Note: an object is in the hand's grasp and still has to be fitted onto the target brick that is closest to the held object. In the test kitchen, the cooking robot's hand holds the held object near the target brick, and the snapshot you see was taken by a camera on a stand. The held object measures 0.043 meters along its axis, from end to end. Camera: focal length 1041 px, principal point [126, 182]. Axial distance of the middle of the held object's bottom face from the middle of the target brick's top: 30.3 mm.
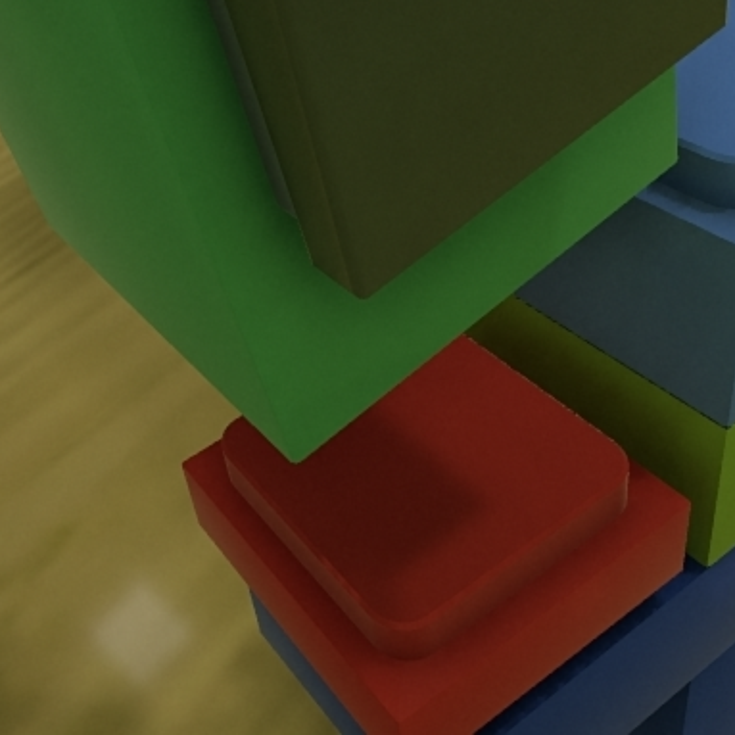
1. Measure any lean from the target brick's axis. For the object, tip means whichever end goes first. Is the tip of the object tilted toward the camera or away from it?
away
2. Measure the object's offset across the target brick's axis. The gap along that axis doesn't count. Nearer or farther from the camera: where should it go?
farther
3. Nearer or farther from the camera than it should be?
nearer
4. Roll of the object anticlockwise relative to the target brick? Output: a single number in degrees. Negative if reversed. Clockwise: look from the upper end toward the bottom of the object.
1
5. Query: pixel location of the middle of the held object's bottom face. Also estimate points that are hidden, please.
[328, 197]
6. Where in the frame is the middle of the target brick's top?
[411, 446]
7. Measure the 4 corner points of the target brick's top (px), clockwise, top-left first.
[204, 432], [422, 299], [650, 461], [397, 647]
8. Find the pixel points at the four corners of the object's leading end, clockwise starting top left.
[48, 226], [349, 22], [680, 161], [296, 468]
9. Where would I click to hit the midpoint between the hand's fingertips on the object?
[266, 11]
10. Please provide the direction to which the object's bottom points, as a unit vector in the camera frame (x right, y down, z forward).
[0.33, 0.74, 0.59]
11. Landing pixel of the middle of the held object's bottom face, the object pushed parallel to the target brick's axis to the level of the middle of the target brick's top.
[366, 470]
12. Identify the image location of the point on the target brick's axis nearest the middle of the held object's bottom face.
[384, 171]
